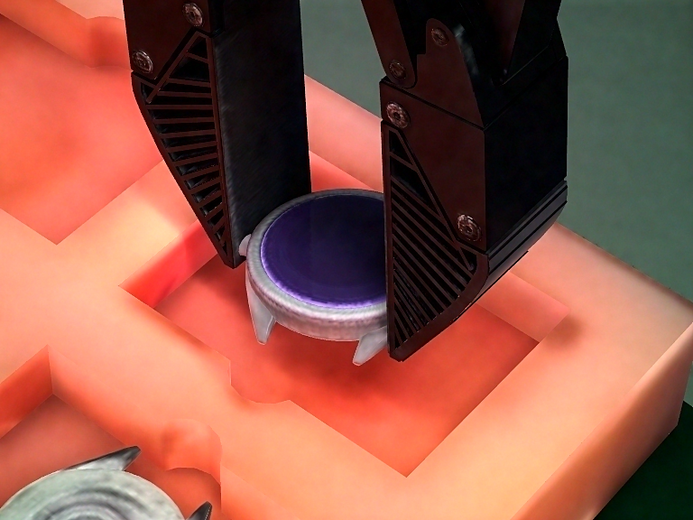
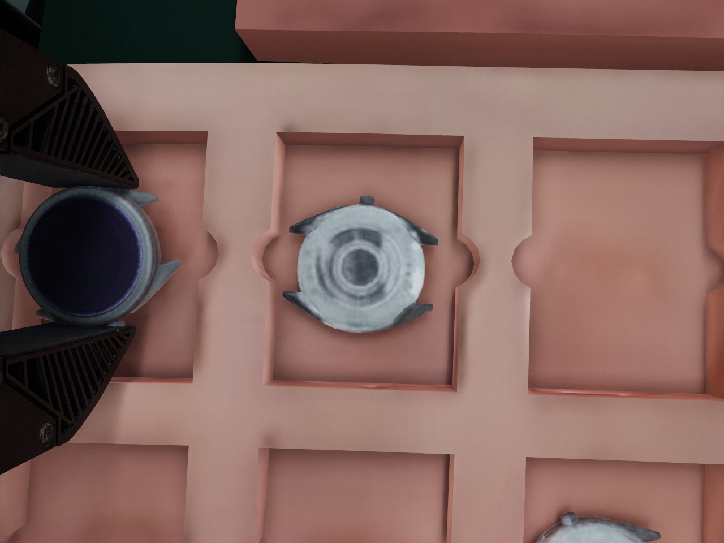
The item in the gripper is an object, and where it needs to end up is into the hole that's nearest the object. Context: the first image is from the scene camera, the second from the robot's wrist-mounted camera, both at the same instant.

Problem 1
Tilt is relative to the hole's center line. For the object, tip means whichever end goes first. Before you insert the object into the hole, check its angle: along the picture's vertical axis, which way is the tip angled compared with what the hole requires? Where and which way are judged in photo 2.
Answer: Up
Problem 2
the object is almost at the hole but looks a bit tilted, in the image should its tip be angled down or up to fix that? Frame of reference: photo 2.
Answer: its tip should be angled down.
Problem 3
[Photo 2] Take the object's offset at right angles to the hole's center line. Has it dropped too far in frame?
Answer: Yes
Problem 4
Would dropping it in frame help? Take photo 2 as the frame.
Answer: No
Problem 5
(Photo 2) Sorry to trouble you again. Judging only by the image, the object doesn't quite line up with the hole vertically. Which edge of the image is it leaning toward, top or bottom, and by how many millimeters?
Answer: Bottom, 0.6 mm
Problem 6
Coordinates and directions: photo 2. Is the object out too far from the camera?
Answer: Yes
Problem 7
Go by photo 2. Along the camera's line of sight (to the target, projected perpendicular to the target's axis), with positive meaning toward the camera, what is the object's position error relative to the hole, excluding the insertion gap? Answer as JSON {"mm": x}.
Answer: {"mm": -0.8}
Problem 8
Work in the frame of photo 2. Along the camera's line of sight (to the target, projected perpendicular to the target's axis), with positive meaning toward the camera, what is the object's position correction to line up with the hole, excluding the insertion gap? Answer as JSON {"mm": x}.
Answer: {"mm": 0.8}
